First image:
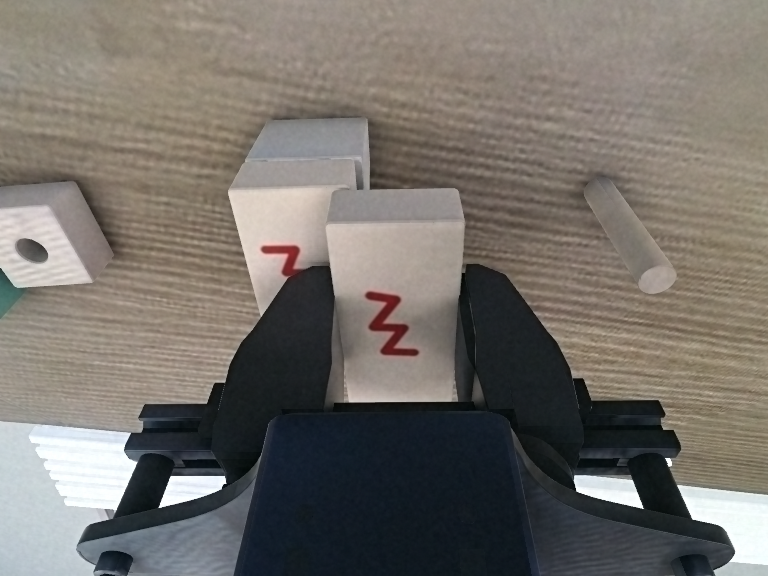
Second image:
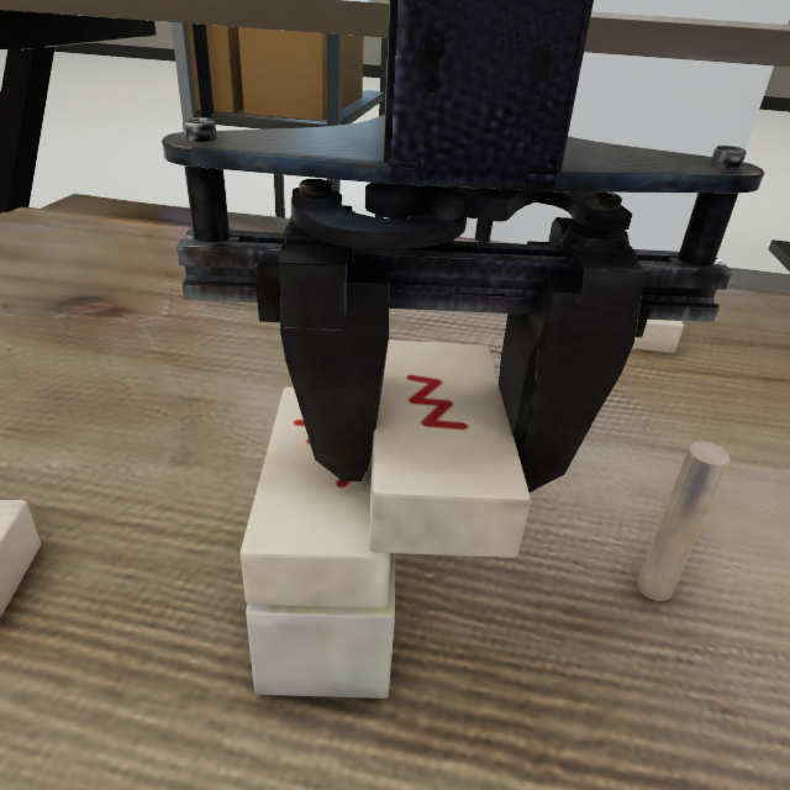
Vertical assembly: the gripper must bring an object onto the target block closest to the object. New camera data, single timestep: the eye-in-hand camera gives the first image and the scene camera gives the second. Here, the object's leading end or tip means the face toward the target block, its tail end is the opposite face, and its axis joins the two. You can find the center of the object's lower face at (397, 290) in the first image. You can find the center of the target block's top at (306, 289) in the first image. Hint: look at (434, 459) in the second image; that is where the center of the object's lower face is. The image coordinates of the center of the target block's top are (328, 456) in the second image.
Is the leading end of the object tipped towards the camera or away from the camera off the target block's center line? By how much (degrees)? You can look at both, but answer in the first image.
0.5° away

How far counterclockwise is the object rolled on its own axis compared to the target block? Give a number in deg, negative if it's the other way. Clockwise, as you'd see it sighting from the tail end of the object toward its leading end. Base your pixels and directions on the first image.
-0.1

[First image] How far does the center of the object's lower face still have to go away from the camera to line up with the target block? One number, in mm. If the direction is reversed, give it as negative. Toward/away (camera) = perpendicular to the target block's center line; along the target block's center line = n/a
3.8

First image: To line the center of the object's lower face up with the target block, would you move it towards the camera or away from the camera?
Away

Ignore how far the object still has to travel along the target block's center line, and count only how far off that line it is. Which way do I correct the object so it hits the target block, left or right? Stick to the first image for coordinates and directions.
left

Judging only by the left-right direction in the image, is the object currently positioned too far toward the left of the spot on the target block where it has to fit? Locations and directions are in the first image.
No

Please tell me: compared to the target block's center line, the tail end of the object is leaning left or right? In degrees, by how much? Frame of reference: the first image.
0.1° right

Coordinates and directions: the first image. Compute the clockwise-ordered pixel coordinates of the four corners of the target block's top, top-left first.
(224, 188), (351, 185), (367, 365), (272, 366)

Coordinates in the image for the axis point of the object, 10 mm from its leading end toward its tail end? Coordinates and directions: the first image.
(397, 315)

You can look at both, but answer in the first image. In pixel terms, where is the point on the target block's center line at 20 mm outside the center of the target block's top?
(294, 342)

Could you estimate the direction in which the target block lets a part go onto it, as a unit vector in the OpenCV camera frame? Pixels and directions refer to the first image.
[0.02, -0.63, 0.78]

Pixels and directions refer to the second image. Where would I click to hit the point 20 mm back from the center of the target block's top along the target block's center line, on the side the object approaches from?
(328, 383)

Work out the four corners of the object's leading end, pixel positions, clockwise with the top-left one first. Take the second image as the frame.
(374, 388), (481, 393), (518, 560), (366, 554)

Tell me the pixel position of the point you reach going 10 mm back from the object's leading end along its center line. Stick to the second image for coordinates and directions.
(438, 424)

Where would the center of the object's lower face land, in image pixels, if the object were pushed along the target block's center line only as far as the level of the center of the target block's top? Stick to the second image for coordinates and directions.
(434, 461)

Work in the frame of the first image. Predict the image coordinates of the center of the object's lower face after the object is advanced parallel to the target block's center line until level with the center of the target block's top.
(397, 288)
